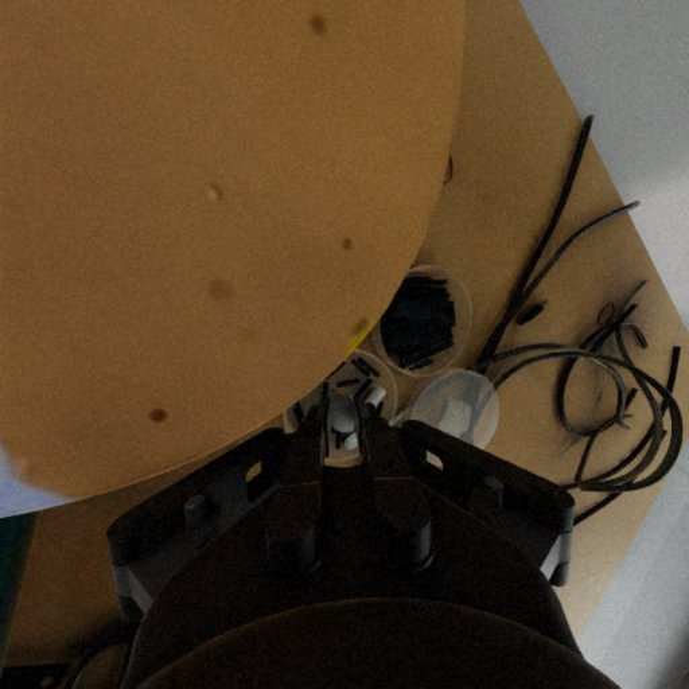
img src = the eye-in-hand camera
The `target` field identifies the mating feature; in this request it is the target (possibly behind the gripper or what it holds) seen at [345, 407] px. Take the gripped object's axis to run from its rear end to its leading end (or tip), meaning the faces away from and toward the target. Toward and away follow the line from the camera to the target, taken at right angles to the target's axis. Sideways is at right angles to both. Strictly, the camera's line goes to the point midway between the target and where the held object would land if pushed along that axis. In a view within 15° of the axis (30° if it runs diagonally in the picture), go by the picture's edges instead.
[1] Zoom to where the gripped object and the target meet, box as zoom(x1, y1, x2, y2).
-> zoom(180, 290, 420, 530)
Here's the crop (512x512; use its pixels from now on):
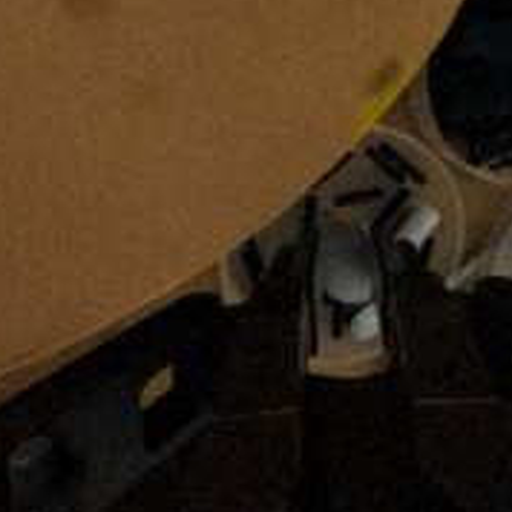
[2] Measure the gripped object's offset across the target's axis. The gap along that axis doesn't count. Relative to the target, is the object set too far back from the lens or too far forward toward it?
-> Too far forward toward the lens, 2.9 mm.
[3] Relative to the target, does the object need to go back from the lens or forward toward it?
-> Back from the lens, 2.9 mm.
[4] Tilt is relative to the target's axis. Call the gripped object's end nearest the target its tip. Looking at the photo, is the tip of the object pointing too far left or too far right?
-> It's pointing too far right.
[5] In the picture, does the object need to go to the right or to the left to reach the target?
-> It needs to go to the right.
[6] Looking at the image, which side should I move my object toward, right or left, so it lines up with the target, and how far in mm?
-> Right, 2.8 mm
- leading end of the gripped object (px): (345, 253)
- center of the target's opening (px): (352, 250)
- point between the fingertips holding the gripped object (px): (346, 263)
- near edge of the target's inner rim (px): (287, 152)
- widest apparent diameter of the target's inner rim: 251 px
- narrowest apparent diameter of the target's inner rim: 215 px
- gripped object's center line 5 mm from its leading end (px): (345, 262)
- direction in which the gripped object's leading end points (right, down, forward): [-0.04, -0.30, 0.95]
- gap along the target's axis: 3.4 mm
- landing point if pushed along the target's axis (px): (342, 249)
